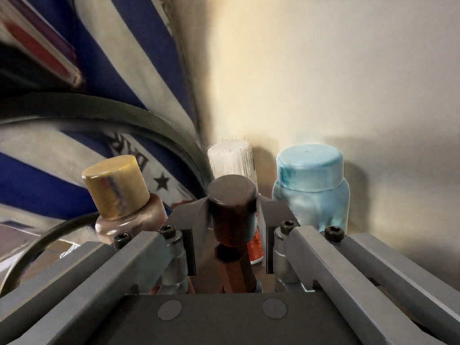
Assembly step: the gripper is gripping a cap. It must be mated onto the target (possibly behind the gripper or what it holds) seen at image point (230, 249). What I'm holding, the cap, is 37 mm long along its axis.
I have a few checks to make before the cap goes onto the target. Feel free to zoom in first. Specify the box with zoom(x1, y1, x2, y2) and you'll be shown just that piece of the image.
zoom(190, 150, 320, 280)
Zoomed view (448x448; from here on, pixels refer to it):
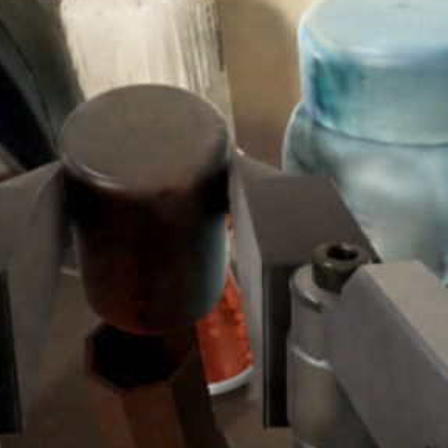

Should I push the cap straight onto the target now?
No. Swing the cap's tail end 5° to the left and 11° further from the camera, pivoting on its leading end. Shift the cap 0.0057 m to the left and 0.0074 m nearer to the camera. Then guide it straight on.

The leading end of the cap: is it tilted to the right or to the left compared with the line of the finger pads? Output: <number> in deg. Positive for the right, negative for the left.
1

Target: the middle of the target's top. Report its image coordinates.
(141, 344)

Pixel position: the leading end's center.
(153, 272)

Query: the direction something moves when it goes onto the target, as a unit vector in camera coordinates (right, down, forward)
[0.19, 0.90, 0.40]

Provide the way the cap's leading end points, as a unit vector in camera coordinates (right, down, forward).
[0.07, 0.82, 0.56]

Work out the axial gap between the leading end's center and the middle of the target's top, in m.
0.0100 m

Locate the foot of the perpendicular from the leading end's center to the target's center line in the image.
(131, 305)

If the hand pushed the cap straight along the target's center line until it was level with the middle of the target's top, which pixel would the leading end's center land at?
(162, 311)

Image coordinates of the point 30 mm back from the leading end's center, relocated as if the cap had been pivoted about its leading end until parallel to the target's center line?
(123, 144)
